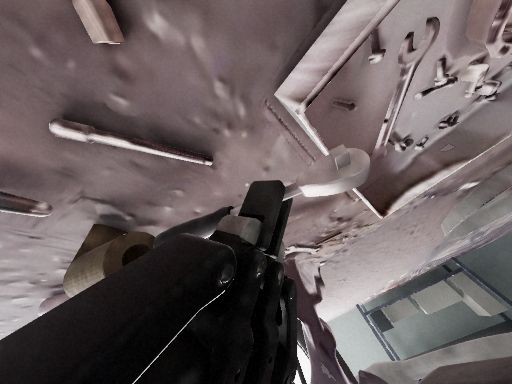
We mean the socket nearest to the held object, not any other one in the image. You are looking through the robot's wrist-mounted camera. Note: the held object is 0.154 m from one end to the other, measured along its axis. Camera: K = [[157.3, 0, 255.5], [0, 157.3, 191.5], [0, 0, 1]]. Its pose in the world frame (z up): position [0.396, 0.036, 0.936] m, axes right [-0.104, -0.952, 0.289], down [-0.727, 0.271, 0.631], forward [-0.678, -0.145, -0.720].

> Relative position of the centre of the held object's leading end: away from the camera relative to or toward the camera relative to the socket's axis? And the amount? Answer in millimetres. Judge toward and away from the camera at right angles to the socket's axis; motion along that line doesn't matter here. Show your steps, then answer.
Leading end at (158, 245), socket at (138, 258)
Gap along the axis ≈ 15.4 mm
Pushed straight in, it lands at (146, 250)
Its miss has a component of 10.7 px away from the camera
Scale that way ≈ 1.34 px/mm
Offset = 10.7 / 1.34 = 8.0 mm
Answer: away, 8.0 mm
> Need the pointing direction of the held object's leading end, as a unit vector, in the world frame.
[-0.42, 0.87, -0.25]
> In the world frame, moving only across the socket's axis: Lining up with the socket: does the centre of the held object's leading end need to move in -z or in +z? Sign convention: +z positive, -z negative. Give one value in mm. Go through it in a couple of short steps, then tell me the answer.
Move down in the image ≈ 3.6 mm, along [-0.64, -0.08, 0.76]
Move away from the camera ≈ -8.0 mm, along [-0.65, -0.48, -0.59]
z: 3.6 × 0.76 + -8.0 × -0.59 = 7.5 mm
Answer: 7.5
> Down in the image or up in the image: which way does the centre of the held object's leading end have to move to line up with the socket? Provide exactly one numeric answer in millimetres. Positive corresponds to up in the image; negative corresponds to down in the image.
-3.6
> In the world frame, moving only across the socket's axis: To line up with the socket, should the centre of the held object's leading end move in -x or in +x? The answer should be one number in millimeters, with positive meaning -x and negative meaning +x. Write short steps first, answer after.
Move down in the image ≈ 3.6 mm, along [-0.64, -0.08, 0.76]
Move away from the camera ≈ -8.0 mm, along [-0.65, -0.48, -0.59]
x: 3.6 × -0.64 + -8.0 × -0.65 = 2.9 mm
Answer: -2.9
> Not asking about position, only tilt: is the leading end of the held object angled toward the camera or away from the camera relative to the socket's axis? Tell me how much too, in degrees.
0°
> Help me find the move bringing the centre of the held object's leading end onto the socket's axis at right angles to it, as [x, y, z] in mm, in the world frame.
[2.9, 3.5, 7.5]
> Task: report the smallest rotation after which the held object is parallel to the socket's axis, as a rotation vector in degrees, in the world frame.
[0, 0, -1]
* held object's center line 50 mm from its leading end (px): (204, 226)
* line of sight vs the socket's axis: 30°
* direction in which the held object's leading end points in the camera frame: [-0.86, 0.38, 0.34]
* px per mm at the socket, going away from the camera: 1.4
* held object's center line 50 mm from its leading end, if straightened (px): (205, 226)
